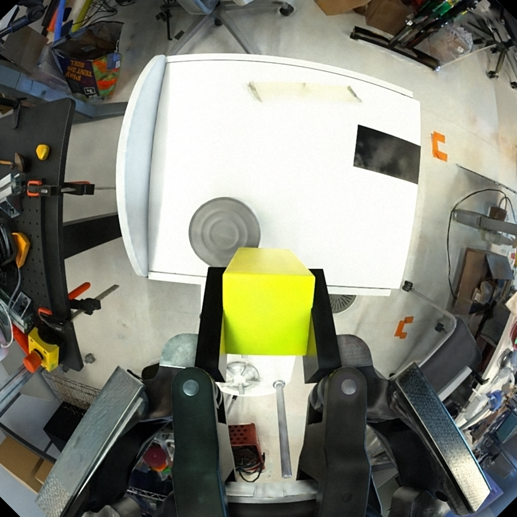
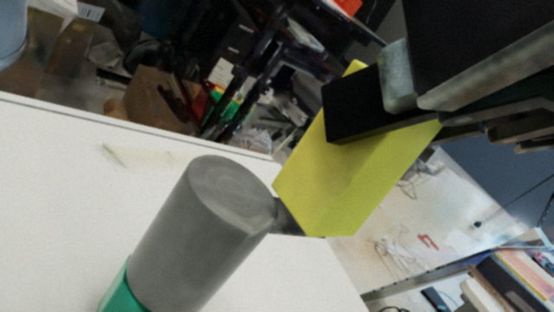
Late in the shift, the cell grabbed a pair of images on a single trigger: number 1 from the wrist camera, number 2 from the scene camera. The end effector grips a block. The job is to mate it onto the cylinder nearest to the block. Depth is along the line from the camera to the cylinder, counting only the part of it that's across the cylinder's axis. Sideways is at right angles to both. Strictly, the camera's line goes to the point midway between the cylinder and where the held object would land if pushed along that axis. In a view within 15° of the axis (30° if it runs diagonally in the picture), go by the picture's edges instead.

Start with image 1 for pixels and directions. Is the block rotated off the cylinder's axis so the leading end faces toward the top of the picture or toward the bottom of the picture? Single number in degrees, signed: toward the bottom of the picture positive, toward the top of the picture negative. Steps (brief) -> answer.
Leading end at (263, 273)
50 mm back along its center line: (266, 307)
If it were straight, that would be at (269, 317)
The difference has a component of 9.8 px toward the top of the picture
At about 2.41 px/mm, that's 9.8 / 2.41 = 4.1 mm
Its tail end leans asin(4.1 / 50) = 5° that way, so its leading end points toward the bottom of the picture
So: 5
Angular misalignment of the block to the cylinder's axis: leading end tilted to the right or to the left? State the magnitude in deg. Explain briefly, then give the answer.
Leading end at (263, 273)
50 mm back along its center line: (266, 307)
If it were straight, that would be at (269, 317)
The difference has a component of 2.8 px to the left
At about 2.73 px/mm, that's 2.8 / 2.73 = 1.0 mm
Its tail end leans asin(1.0 / 50) = 1° that way, so its leading end points to the right
So: right, 1 degree
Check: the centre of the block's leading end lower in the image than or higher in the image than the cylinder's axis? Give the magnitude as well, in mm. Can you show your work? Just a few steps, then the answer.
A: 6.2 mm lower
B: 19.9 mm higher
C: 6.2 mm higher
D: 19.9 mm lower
Leading end at (263, 273), cylinder at (223, 235)
Gap along the axis ≈ 11.4 mm
Pushed straight on, it lands at (263, 267)
Its miss has a component of 32.7 px toward the bottom of the picture
Scale that way ≈ 1.64 px/mm
Offset = 32.7 / 1.64 = 19.9 mm
So: D
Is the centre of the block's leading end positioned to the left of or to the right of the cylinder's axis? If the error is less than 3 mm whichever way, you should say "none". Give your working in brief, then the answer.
Leading end at (263, 273), cylinder at (223, 235)
Gap along the axis ≈ 11.4 mm
Pushed straight on, it lands at (263, 267)
Its miss has a component of 39.5 px to the right
Scale that way ≈ 1.68 px/mm
Offset = 39.5 / 1.68 = 23.5 mm
So: right
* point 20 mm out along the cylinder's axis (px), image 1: (218, 242)
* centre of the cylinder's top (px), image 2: (234, 191)
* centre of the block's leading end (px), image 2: (311, 211)
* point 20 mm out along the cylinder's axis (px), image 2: (260, 156)
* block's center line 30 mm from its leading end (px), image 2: (353, 155)
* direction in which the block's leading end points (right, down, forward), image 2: [-0.50, 0.78, 0.38]
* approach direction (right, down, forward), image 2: [-0.55, 0.72, 0.41]
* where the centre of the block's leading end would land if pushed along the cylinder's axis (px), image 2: (295, 228)
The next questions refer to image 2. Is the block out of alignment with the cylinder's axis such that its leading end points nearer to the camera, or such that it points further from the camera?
nearer
